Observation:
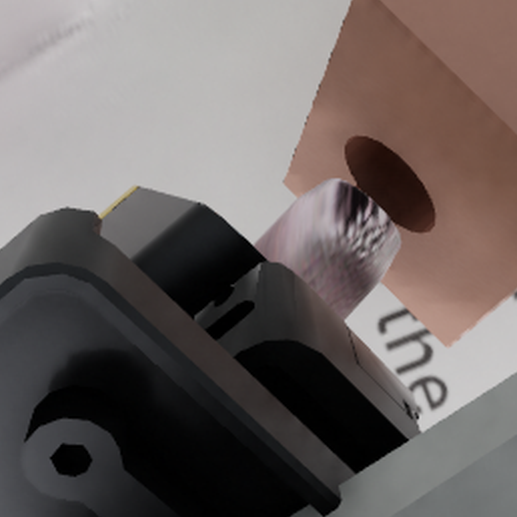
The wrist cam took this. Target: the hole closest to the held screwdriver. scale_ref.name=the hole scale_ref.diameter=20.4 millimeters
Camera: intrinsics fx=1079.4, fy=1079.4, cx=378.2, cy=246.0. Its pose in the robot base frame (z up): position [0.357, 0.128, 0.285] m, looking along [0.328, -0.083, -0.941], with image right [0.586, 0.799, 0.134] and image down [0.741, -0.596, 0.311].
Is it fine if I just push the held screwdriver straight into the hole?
No. Tilt the held screwdriver's rear end 5° up in the image and 9° toward the camera, pivoting on its leading end. Then push it straight in.
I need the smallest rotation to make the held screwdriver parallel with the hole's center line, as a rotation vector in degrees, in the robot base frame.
[-8, -3, -7]
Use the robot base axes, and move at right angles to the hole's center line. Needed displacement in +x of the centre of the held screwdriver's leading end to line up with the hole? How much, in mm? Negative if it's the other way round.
-0.4
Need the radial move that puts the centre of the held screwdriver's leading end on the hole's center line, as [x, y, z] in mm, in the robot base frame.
[-0.4, -0.1, -0.3]
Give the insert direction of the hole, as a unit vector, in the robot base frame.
[0.06, 0.88, -0.47]
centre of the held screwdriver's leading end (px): (371, 205)
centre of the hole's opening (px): (389, 185)
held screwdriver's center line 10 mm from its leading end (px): (330, 249)
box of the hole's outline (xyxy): [344, 135, 435, 232]
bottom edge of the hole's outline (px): (430, 231)
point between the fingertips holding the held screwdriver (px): (220, 347)
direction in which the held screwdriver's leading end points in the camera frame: [0.66, -0.72, 0.22]
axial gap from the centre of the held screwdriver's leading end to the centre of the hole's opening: 5.0 mm
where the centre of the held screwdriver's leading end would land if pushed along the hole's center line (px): (391, 187)
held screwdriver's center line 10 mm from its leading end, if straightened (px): (329, 243)
